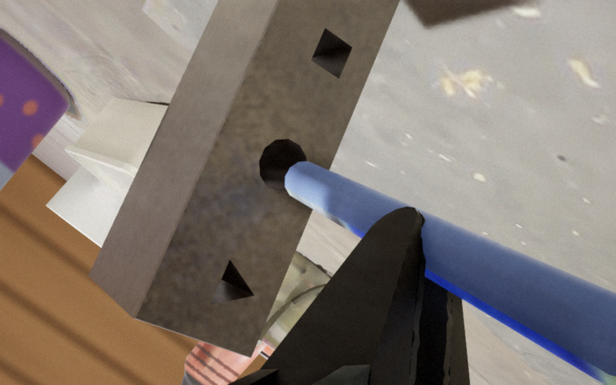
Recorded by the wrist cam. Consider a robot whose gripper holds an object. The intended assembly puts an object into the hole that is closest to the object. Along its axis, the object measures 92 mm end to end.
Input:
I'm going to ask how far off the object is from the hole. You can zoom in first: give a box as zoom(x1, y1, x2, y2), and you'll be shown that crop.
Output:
zoom(200, 90, 390, 280)
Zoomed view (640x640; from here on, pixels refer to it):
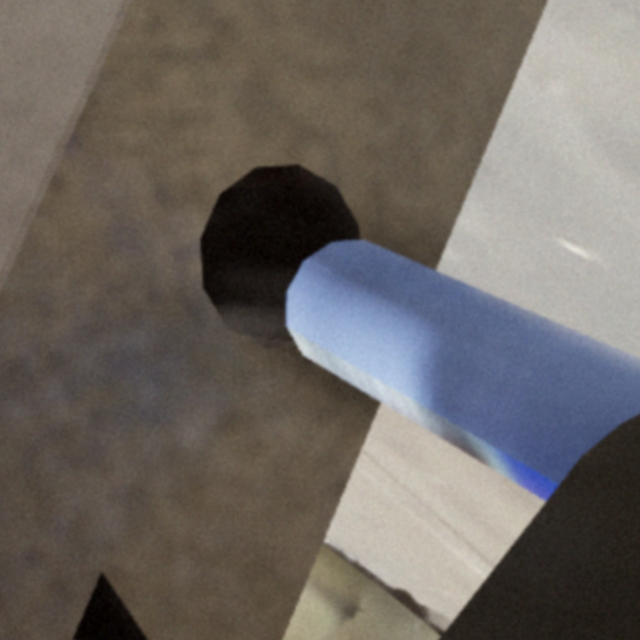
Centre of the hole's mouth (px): x=282, y=256
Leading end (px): x=347, y=304
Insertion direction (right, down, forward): [-0.50, -0.06, 0.86]
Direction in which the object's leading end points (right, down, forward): [-0.39, -0.21, 0.90]
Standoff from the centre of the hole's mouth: 8.6 mm
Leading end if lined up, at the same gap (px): x=347, y=259
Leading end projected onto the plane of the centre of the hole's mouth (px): x=283, y=299
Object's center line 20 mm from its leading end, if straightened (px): x=531, y=320

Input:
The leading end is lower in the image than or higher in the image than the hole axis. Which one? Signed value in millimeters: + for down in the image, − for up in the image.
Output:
2.8

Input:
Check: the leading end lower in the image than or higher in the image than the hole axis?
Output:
Lower

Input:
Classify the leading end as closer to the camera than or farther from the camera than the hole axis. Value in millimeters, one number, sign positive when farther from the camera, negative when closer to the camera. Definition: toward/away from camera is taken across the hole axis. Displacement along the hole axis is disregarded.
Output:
0.2

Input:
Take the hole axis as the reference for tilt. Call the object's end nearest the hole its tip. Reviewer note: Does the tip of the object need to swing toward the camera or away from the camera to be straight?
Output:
The tip needs to swing 6° toward the camera.

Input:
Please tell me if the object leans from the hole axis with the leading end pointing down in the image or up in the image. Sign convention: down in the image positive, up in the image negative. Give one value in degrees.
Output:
-9

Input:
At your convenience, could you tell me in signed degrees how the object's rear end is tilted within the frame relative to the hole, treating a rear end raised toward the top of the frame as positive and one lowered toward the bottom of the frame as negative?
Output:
-9°
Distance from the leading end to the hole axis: 2.8 mm
